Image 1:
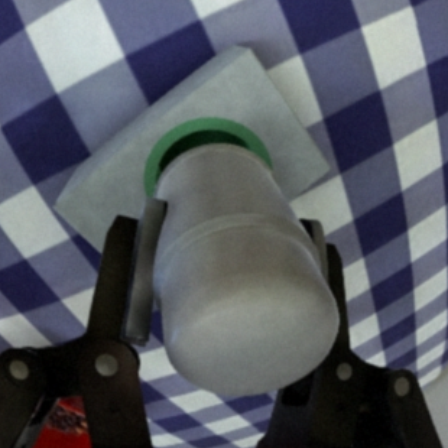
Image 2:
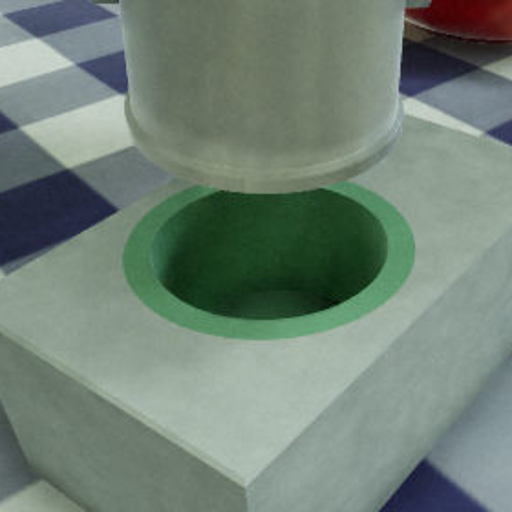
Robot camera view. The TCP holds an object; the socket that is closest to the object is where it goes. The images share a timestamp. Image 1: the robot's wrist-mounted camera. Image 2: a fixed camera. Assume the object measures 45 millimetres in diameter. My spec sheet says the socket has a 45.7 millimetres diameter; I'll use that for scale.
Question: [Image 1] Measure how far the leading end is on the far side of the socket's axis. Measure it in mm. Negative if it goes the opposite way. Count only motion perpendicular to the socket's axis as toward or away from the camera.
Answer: -3
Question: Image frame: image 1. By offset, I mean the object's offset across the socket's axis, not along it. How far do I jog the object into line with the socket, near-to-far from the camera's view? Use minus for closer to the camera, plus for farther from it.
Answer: +3 mm
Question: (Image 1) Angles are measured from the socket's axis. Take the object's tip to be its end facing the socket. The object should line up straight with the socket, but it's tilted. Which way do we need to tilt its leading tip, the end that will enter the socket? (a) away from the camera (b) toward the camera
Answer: b
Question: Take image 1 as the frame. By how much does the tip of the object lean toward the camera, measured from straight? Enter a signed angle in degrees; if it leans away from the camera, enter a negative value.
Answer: -5°
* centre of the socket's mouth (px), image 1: (209, 180)
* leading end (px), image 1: (217, 205)
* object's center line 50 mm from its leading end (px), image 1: (241, 294)
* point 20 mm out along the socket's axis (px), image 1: (215, 203)
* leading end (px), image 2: (266, 113)
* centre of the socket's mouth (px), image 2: (270, 243)
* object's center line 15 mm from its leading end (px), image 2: (264, 22)
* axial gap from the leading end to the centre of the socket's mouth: 28 mm
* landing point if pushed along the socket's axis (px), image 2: (275, 252)
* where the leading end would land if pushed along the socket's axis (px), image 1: (208, 173)
